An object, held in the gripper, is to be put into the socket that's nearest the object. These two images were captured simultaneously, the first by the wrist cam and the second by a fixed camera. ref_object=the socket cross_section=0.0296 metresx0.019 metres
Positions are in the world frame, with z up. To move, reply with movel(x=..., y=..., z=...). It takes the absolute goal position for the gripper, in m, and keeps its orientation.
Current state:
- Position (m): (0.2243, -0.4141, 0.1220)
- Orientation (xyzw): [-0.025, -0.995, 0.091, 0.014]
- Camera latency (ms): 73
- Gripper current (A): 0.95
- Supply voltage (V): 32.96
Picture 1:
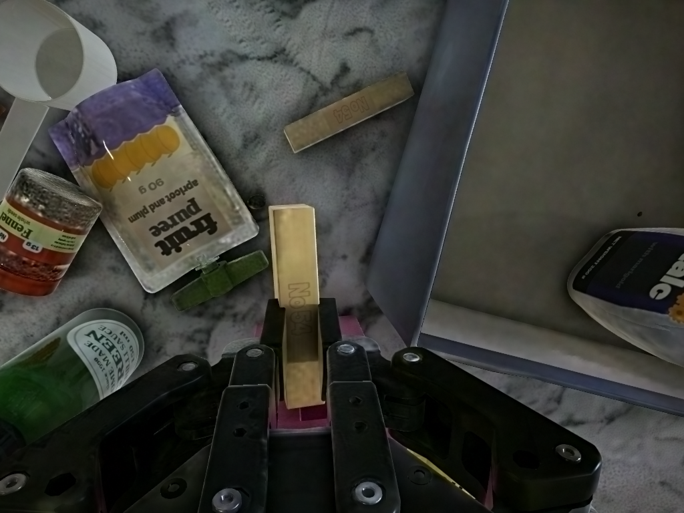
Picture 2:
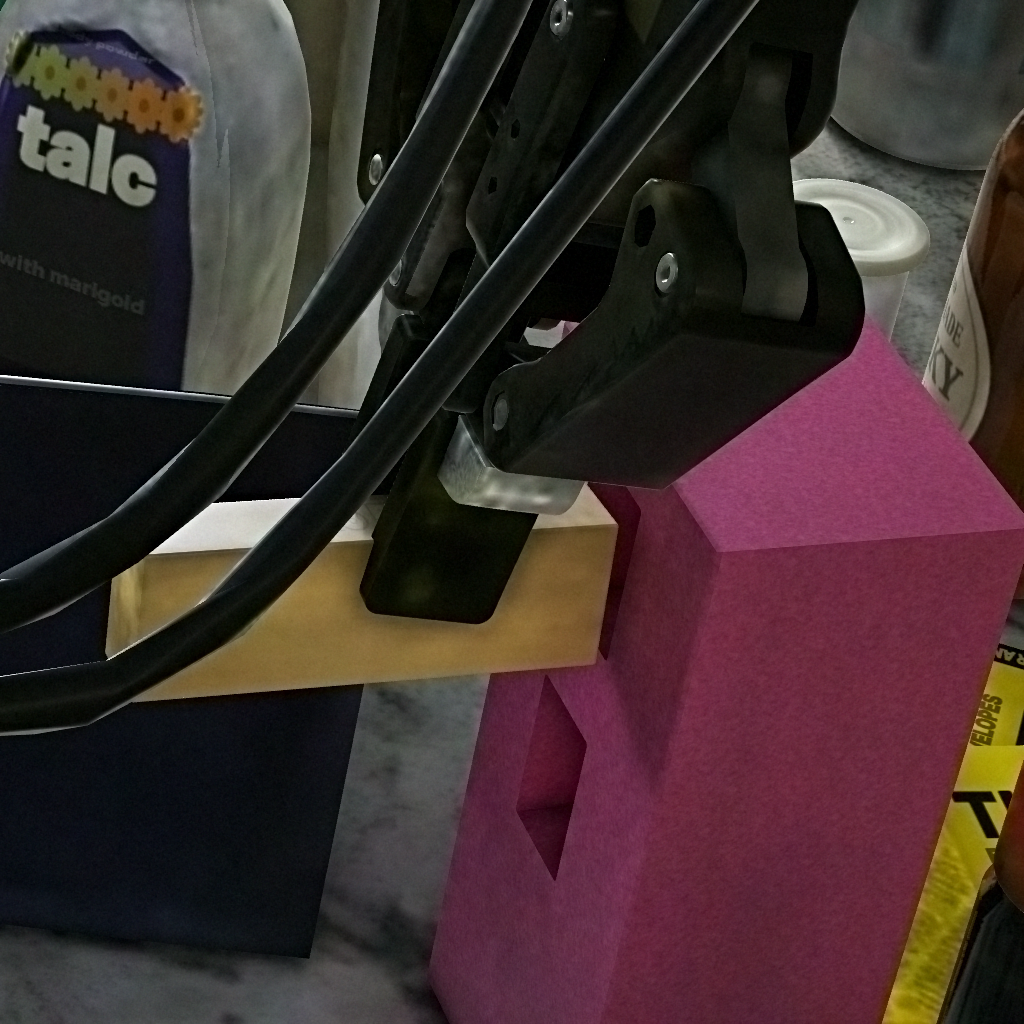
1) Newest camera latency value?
73 ms
